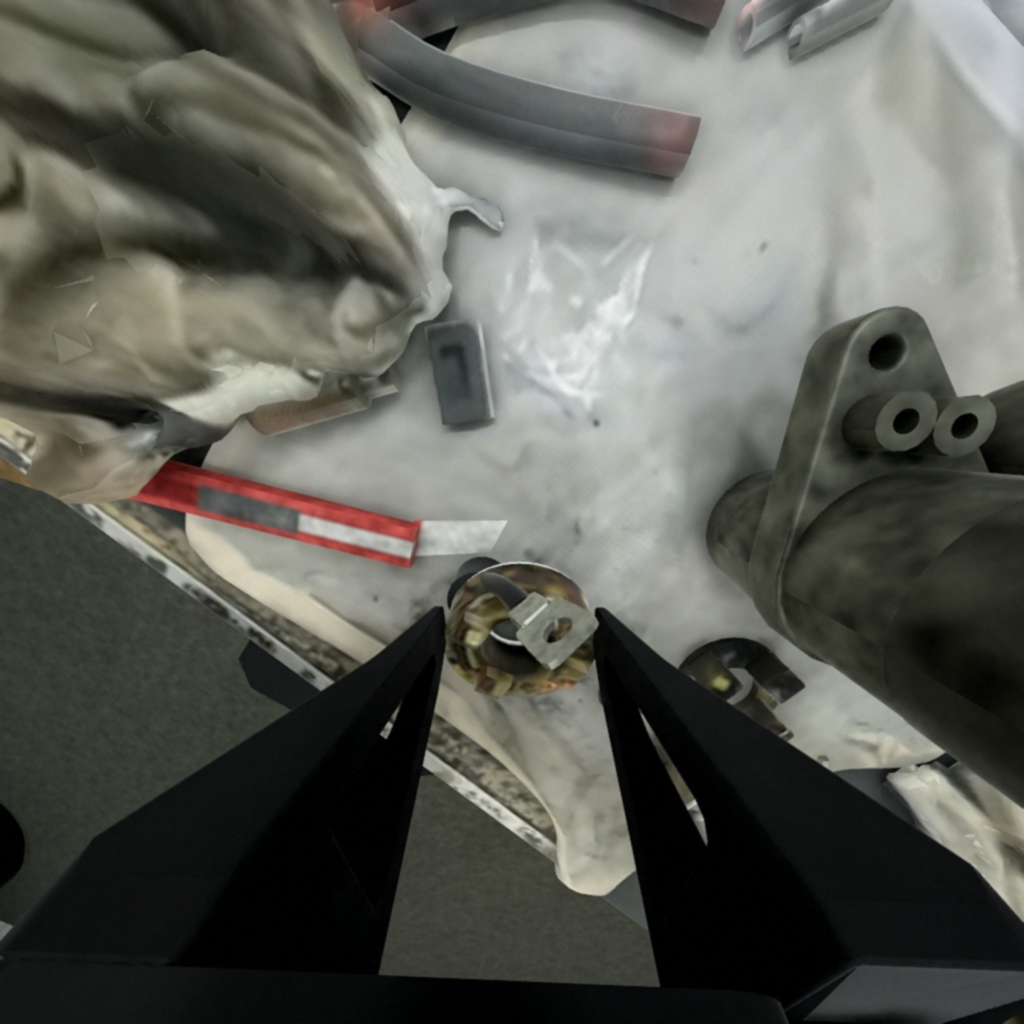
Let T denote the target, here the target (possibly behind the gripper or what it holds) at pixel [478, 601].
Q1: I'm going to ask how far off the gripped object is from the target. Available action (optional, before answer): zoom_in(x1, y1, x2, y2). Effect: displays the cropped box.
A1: zoom_in(390, 490, 720, 820)
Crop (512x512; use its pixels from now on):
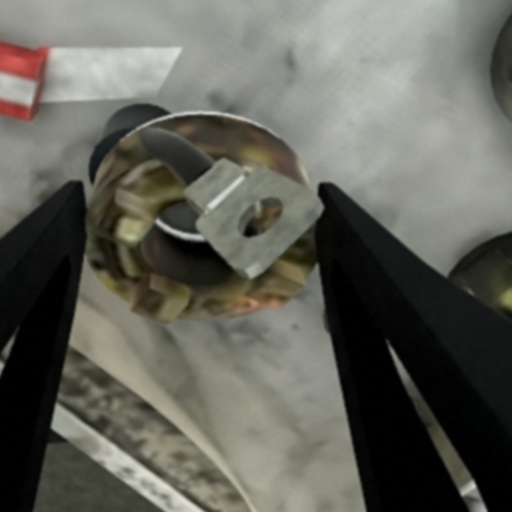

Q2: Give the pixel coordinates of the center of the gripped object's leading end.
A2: [201, 195]

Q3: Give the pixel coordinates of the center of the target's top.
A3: [136, 172]

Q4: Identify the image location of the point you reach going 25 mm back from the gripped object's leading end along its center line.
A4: [202, 286]

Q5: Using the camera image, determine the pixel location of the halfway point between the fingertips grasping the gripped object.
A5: [200, 203]

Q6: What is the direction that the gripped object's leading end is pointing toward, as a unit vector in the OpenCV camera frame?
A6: [0.01, -0.45, 0.89]

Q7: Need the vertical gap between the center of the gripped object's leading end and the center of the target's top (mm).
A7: 8

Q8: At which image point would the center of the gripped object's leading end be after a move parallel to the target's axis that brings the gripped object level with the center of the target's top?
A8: [201, 178]

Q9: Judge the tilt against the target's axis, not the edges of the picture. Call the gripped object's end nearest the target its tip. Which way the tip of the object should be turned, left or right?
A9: It should be turned to the right.

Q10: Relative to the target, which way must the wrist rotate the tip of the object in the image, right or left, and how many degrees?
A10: Right, 2 degrees

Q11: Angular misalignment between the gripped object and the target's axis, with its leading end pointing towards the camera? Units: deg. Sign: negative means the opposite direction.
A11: 13

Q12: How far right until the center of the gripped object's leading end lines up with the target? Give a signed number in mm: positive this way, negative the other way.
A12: -17
